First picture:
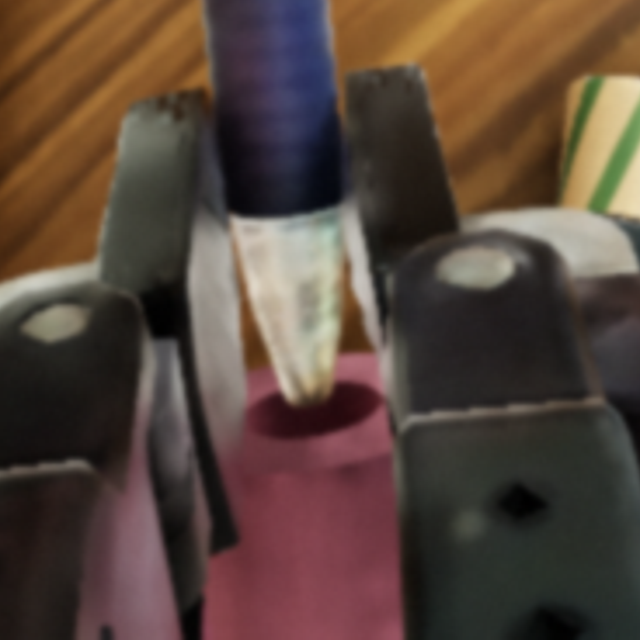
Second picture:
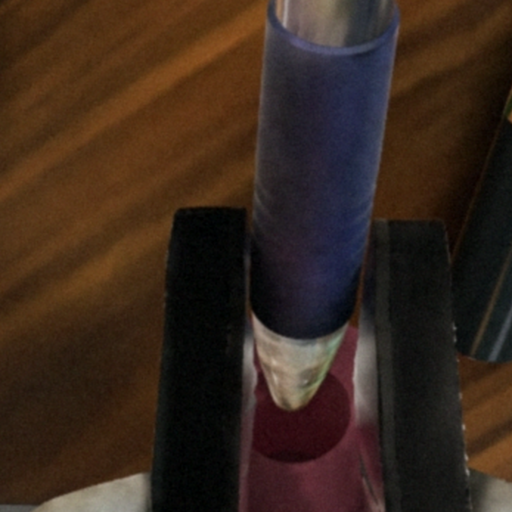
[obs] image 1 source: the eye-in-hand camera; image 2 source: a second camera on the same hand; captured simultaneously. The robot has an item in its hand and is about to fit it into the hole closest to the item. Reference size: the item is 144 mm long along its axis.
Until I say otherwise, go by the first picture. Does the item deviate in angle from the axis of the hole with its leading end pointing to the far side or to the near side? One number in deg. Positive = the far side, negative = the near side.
4.8
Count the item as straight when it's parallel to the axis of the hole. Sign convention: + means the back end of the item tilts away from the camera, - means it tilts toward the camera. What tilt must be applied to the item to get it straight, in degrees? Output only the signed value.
+4.8
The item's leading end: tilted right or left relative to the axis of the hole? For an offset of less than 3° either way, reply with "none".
none
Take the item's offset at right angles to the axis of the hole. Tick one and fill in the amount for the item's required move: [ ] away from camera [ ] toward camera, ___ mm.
Toward camera, 2 mm
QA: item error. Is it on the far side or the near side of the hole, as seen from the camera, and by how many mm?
Far side, 2 mm
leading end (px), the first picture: (309, 399)
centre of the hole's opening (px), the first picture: (312, 408)
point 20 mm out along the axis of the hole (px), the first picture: (282, 188)
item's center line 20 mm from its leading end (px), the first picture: (285, 186)
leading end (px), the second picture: (291, 396)
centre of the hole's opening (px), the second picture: (293, 410)
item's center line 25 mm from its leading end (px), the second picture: (306, 255)
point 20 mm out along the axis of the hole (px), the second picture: (300, 287)
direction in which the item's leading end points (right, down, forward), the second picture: [-0.07, 0.70, 0.72]
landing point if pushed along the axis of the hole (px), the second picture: (291, 398)
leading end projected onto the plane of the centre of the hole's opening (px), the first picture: (309, 402)
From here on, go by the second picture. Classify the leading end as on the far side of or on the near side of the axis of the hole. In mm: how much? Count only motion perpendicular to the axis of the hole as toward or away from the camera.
2 mm to the far side
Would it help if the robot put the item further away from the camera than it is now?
No
